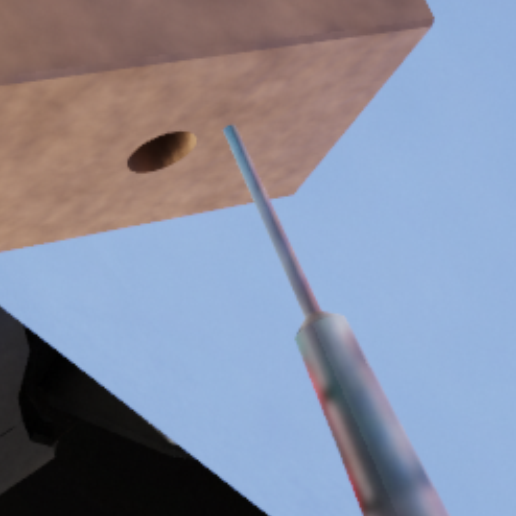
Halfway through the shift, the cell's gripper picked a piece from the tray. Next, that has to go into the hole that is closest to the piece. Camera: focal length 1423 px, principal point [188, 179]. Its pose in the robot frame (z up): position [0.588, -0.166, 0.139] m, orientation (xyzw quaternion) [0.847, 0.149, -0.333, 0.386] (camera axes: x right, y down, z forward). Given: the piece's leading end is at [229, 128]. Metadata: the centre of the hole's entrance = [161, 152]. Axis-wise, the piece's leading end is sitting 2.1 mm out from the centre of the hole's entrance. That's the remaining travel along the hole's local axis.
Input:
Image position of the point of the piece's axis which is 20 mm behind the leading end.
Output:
[323, 335]
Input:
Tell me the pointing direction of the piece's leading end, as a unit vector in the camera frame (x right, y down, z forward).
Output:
[-0.37, -0.85, 0.38]
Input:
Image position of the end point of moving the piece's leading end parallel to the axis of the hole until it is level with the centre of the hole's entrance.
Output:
[220, 107]
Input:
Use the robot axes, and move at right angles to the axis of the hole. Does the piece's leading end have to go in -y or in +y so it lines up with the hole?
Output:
-y
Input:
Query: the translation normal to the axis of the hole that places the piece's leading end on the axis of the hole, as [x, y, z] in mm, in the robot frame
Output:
[-3.5, -5.3, 3.8]
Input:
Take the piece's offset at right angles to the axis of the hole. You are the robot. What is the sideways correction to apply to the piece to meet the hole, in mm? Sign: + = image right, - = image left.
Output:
-6 mm
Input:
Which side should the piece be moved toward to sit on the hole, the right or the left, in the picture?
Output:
left
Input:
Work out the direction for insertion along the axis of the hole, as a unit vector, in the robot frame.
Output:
[-0.87, 0.28, -0.41]
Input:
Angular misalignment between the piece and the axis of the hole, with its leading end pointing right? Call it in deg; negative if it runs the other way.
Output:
-0.8
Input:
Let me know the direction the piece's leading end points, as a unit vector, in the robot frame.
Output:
[-0.87, 0.27, -0.40]
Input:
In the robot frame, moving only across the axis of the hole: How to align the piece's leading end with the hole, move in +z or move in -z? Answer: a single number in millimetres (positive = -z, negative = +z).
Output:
-4
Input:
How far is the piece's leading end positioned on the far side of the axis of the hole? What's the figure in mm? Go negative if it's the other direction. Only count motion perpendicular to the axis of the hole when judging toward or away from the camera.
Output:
-4
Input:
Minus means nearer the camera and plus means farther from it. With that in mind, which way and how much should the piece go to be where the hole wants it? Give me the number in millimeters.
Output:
+4 mm
